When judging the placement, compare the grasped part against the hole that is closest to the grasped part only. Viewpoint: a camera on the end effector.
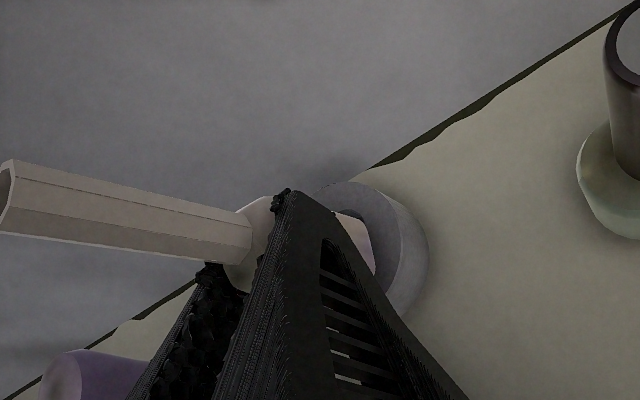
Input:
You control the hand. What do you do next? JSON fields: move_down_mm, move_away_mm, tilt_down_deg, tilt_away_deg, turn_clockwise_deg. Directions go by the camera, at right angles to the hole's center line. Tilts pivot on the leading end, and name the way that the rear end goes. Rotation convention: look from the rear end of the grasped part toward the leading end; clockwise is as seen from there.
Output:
{"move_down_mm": -2.0, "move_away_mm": 6.4, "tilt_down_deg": -4, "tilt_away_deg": -5, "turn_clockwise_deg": 0}
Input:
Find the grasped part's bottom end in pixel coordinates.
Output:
(346, 260)
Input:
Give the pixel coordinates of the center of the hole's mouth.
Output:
(335, 250)
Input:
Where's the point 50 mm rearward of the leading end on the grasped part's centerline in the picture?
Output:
(208, 234)
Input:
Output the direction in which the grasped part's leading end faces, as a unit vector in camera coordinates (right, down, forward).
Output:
[0.65, 0.21, 0.73]
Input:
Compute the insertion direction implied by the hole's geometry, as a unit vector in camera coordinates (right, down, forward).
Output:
[0.56, 0.25, 0.79]
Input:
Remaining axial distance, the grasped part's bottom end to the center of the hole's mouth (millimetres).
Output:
3 mm
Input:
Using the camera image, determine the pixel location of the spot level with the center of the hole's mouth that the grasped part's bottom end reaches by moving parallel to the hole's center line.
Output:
(351, 261)
